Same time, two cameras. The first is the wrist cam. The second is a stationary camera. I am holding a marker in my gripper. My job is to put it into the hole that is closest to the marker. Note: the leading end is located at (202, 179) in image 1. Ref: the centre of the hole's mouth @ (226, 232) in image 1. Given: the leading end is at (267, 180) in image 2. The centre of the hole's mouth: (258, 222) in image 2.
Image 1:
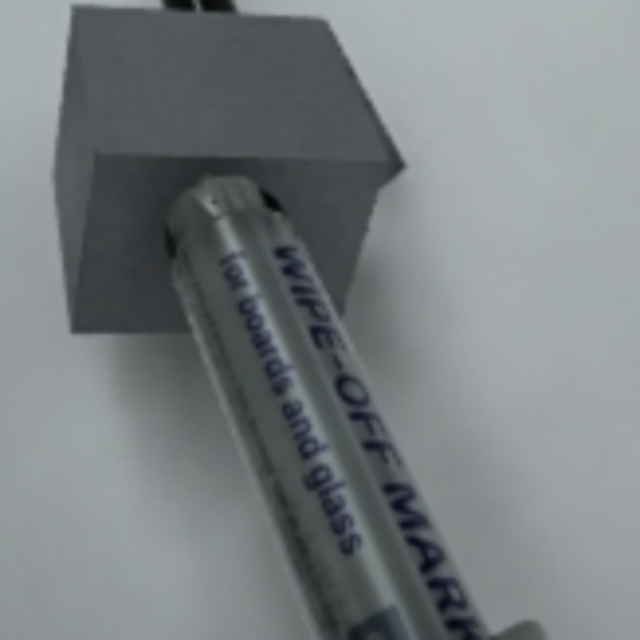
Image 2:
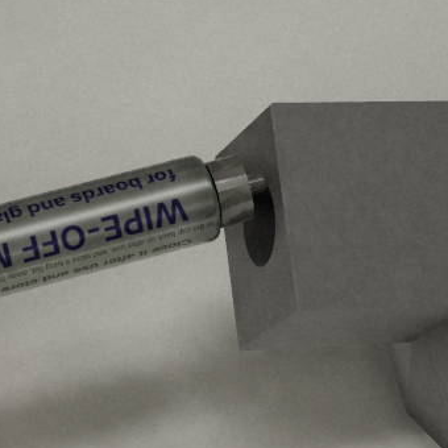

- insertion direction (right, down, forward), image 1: [-0.21, -0.56, 0.80]
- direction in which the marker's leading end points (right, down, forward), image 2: [0.94, -0.25, 0.23]
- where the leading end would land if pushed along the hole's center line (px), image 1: (200, 173)
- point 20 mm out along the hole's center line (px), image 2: (170, 224)
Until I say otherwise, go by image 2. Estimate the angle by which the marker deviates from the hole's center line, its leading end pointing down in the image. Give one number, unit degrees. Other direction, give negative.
-13
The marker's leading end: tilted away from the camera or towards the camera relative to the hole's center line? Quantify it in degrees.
5° towards
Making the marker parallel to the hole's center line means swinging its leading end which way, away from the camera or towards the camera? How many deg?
5° away
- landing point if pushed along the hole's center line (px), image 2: (274, 180)
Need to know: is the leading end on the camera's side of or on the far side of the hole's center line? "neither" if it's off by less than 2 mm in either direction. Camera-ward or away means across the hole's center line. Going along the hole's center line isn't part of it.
camera's side
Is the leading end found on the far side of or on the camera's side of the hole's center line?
camera's side
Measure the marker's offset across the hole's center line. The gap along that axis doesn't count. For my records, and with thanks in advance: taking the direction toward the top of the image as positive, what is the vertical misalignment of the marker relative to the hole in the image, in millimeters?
+8.8 mm
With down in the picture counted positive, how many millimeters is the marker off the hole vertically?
-8.8 mm
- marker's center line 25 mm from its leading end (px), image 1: (259, 311)
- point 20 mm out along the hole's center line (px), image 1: (250, 323)
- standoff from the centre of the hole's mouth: 1.5 mm
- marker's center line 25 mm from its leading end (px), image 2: (154, 209)
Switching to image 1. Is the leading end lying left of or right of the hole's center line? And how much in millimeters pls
1.4 mm left
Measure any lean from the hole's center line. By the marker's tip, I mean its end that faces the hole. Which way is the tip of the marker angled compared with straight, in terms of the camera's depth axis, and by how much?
Toward the camera, 12°
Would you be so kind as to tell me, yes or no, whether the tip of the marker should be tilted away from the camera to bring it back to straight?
Yes
